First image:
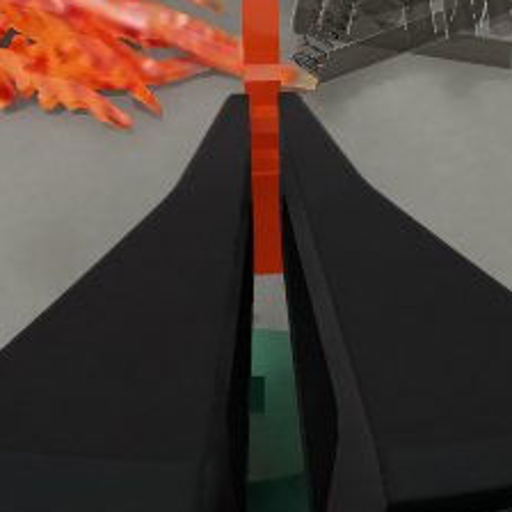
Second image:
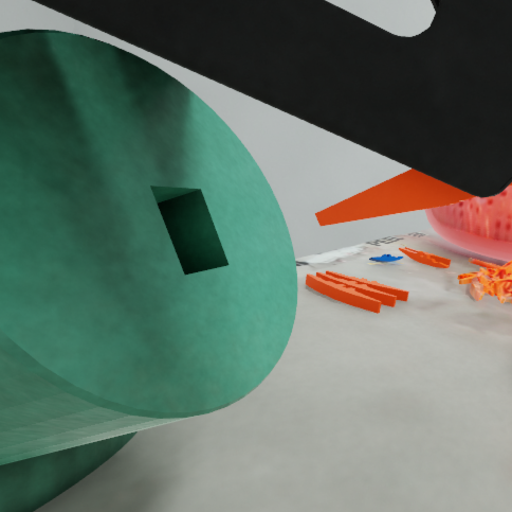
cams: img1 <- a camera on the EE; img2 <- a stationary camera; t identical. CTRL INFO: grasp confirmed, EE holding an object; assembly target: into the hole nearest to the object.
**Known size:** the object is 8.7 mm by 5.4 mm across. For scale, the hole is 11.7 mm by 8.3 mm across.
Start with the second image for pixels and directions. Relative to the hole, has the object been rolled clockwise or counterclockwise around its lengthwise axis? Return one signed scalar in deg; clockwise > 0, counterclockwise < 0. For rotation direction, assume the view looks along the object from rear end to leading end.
-1
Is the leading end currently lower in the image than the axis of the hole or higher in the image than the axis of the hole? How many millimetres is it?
3.8 mm lower
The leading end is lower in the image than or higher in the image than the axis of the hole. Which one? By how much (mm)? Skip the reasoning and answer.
3.8 mm lower
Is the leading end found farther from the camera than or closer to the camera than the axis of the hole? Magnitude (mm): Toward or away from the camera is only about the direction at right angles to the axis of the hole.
5.8 mm closer
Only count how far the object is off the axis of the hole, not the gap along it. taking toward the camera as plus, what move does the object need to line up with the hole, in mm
-5.8 mm
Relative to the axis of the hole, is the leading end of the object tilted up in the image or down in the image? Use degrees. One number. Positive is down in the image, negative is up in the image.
6
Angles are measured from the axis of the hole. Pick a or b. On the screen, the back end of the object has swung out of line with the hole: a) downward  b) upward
b
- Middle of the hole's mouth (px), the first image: [239, 394]
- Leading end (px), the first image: [267, 271]
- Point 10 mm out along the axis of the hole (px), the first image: [236, 343]
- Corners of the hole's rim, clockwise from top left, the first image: [215, 376], [264, 375], [264, 412], [211, 413]
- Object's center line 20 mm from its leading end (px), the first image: [264, 159]
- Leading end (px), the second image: [328, 220]
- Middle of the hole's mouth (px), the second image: [193, 229]
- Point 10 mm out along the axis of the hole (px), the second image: [258, 208]
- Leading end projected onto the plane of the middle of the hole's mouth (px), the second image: [173, 266]
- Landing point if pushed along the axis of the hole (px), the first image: [271, 379]
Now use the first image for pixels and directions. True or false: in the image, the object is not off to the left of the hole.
True
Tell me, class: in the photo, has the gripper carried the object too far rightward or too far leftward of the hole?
It has carried it too far rightward.
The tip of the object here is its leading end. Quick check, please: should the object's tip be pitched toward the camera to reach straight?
Yes
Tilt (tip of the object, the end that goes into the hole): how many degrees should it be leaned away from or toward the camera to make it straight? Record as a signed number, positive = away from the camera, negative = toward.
-6°
